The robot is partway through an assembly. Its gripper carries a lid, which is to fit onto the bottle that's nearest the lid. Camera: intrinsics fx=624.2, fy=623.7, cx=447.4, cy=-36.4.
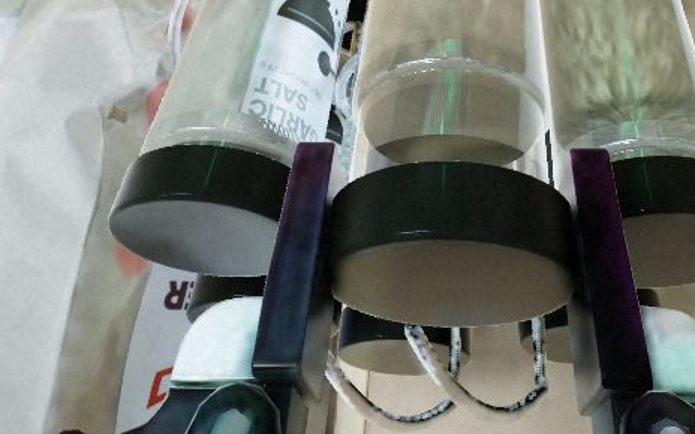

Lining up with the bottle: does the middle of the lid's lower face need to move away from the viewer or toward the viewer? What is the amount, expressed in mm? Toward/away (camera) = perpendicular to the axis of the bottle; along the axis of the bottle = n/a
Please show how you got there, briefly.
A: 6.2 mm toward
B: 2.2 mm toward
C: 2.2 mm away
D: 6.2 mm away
Leading end at [451, 218], bottle at [450, 133]
Gap along the axis ≈ 19.5 mm
Pushed straight on, it lands at [453, 127]
Its miss has a component of 5.6 px toward the viewer
Scale that way ≈ 2.52 px/mm
Offset = 5.6 / 2.52 = 2.2 mm
Final answer: C
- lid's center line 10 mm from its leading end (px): [450, 275]
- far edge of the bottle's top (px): [449, 175]
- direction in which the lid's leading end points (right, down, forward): [0.03, -0.70, 0.71]
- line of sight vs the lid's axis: 67°
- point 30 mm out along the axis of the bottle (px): [446, 282]
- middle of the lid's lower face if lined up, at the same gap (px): [447, 223]
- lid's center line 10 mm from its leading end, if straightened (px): [449, 275]
